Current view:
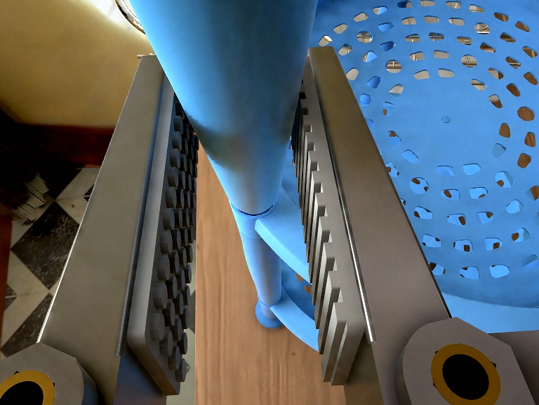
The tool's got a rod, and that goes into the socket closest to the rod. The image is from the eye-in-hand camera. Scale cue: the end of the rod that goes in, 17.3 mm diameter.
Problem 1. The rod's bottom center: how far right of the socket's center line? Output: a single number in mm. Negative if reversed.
0
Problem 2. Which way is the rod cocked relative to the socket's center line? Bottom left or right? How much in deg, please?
0.2 degrees left
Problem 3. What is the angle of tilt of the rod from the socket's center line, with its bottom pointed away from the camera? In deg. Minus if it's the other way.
13.7
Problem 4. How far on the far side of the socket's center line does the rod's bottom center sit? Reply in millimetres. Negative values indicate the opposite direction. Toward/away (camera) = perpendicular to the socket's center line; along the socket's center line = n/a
-2
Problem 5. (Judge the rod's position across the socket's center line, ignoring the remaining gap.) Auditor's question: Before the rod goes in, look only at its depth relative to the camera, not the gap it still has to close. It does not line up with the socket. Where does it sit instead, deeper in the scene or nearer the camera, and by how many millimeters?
Nearer the camera, 2 mm
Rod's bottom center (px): (254, 194)
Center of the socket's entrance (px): (254, 195)
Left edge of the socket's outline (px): (232, 198)
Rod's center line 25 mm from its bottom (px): (252, 183)
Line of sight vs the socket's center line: 23.8 degrees
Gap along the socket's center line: 5 mm
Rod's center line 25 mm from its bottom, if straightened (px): (250, 168)
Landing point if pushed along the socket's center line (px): (255, 199)
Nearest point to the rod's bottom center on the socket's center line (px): (253, 190)
